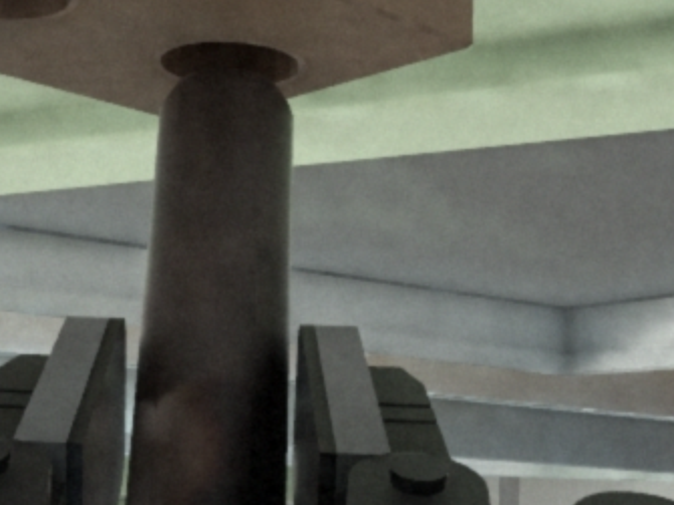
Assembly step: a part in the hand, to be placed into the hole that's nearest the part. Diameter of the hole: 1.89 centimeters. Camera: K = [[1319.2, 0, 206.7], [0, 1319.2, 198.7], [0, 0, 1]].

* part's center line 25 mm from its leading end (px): (218,266)
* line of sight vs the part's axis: 58°

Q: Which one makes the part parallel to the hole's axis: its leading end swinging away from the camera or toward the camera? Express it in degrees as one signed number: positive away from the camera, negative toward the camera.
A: -15

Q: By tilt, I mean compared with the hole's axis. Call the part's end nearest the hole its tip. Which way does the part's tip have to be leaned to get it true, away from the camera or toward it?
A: Toward
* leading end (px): (227,97)
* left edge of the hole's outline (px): (159,61)
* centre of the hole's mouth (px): (229,65)
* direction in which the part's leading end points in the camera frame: [0.05, -0.89, 0.46]
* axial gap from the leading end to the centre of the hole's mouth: 5 mm
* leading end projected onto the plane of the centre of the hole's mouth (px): (229,65)
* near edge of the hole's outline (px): (231,41)
